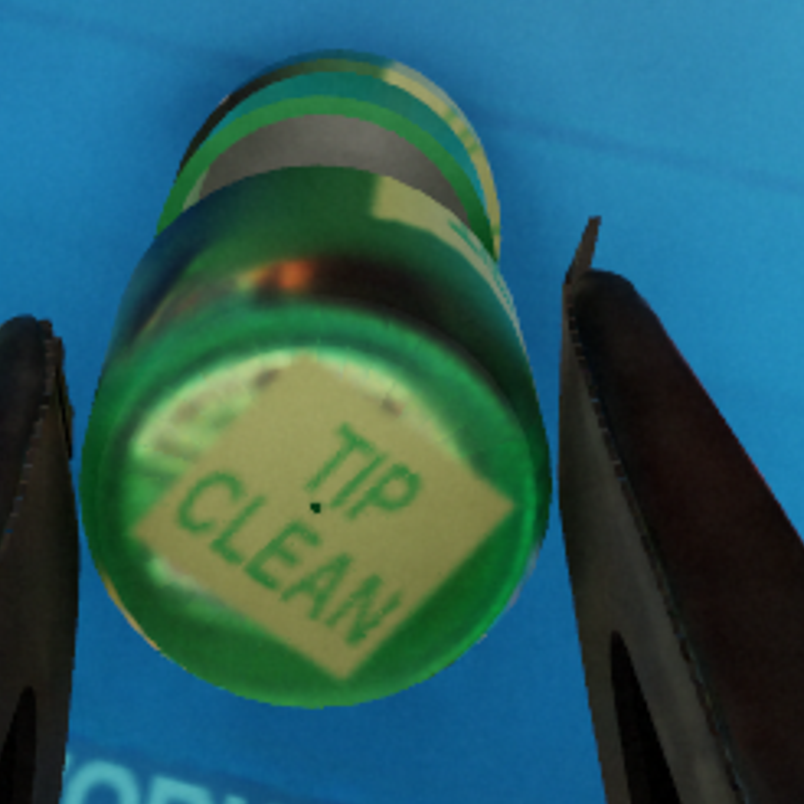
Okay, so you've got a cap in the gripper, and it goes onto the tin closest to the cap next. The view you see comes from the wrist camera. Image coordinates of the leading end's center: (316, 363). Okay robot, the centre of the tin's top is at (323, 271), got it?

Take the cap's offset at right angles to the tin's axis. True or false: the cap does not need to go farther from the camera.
True

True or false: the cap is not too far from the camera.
False

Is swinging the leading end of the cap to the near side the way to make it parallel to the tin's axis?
No

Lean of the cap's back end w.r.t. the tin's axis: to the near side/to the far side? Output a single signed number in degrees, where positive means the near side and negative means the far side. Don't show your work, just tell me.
-10.0

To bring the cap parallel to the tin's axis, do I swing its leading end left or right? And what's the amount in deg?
Right, 6.2 degrees

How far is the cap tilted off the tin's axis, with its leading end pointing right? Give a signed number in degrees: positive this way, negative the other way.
-6.2

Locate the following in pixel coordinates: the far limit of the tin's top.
(283, 446)

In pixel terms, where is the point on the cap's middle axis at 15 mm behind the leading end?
(316, 487)

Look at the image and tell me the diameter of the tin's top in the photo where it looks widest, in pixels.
358 px

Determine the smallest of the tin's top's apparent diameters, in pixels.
344 px

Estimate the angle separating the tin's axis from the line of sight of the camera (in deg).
15.0 degrees

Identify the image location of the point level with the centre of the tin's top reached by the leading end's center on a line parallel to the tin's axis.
(320, 342)

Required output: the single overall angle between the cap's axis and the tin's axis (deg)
11.8 degrees

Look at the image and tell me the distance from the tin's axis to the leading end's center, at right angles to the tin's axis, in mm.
5.2 mm
